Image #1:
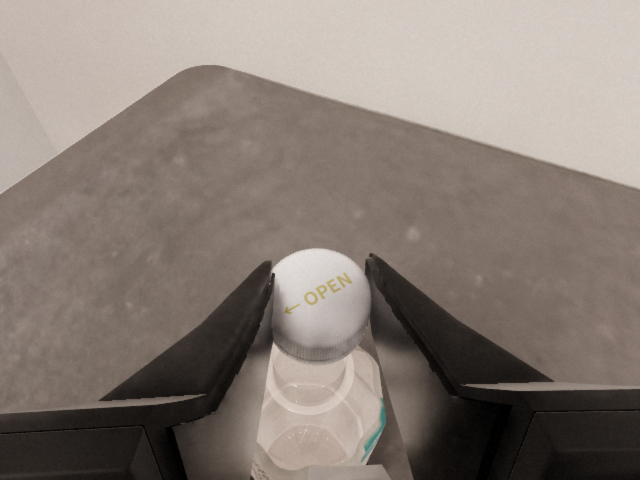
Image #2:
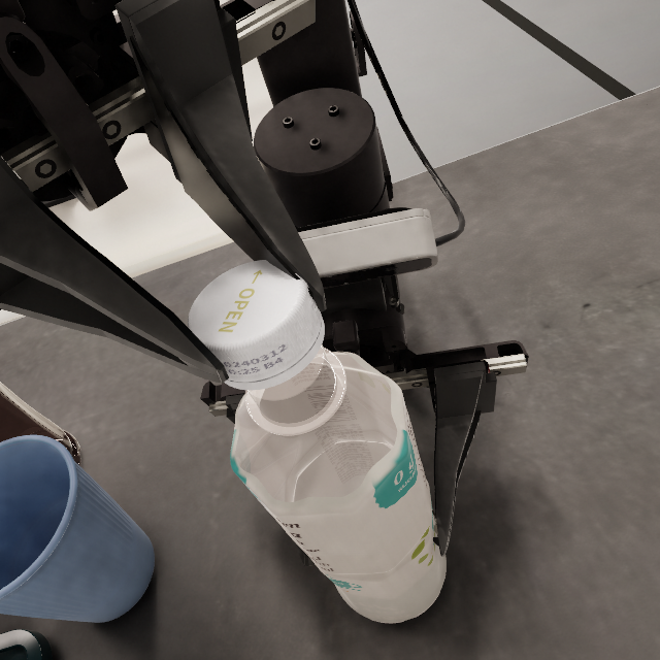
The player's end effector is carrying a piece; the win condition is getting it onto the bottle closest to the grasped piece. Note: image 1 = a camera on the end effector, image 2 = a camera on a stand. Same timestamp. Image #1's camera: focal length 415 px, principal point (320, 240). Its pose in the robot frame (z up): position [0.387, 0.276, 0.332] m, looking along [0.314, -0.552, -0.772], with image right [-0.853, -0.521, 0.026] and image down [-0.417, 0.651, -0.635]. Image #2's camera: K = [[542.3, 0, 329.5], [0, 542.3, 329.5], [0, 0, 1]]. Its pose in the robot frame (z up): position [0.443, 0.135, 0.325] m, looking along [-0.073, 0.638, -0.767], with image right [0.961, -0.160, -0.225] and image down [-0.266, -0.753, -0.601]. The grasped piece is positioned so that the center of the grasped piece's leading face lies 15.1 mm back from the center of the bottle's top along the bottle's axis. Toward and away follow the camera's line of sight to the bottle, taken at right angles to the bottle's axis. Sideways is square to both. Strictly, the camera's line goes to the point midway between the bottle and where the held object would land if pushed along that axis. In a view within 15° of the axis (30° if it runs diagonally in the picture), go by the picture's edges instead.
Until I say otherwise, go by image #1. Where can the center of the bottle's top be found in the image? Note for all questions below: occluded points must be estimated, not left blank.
(309, 350)

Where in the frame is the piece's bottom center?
(316, 315)

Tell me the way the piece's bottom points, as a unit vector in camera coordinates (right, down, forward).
[-0.01, 0.55, 0.84]

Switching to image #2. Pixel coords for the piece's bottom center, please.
(268, 342)

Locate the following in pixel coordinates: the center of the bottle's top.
(281, 361)

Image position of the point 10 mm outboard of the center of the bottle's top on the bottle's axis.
(270, 340)

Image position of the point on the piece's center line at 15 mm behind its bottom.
(244, 300)

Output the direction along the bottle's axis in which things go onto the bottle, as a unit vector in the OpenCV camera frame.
[0.22, 0.60, 0.77]

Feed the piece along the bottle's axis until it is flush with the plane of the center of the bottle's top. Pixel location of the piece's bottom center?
(285, 374)

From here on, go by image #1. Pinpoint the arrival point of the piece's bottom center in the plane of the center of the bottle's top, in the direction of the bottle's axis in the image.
(315, 338)

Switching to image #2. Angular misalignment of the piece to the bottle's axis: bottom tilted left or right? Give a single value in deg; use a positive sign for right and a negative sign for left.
1

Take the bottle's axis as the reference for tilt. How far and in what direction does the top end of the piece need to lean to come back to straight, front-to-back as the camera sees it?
6° toward the camera

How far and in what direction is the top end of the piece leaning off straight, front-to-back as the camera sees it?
6° away from the camera

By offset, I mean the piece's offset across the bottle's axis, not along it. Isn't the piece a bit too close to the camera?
Yes

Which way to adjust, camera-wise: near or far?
Far.
